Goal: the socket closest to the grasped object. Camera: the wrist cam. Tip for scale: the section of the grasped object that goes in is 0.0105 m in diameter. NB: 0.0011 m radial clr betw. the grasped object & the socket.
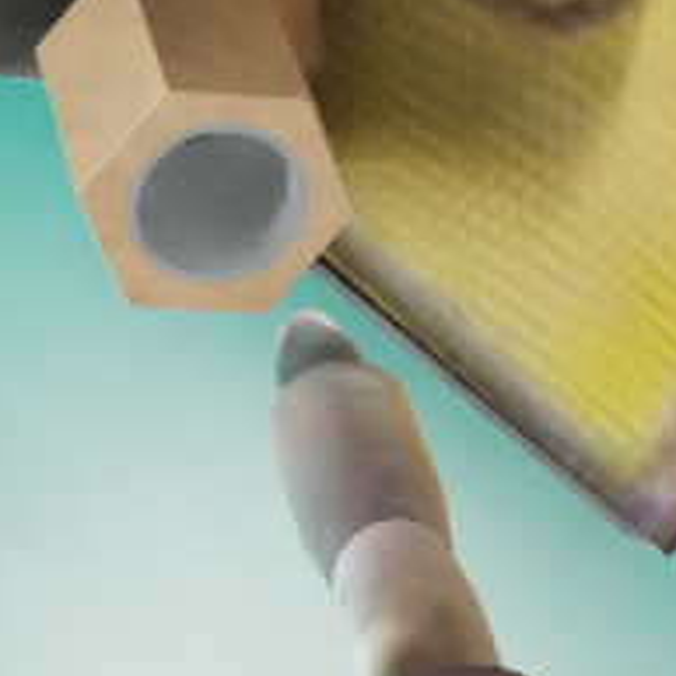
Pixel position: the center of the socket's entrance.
(217, 204)
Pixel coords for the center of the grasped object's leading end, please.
(301, 323)
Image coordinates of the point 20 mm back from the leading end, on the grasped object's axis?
(349, 452)
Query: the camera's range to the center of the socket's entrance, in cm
33.0 cm
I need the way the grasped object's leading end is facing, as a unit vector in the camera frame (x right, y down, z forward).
[-0.13, -0.35, 0.93]
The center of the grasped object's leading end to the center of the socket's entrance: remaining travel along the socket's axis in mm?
19.7 mm
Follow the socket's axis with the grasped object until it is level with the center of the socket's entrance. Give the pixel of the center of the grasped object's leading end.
(255, 191)
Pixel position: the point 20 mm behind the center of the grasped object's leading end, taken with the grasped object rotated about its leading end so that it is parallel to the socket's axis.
(355, 474)
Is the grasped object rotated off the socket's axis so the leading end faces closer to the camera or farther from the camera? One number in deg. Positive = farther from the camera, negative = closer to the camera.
5
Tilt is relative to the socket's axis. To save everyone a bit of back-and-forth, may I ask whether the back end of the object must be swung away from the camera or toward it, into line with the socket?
Away
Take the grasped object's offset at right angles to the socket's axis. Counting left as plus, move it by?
3.1 mm
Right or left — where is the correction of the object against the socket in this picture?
Left
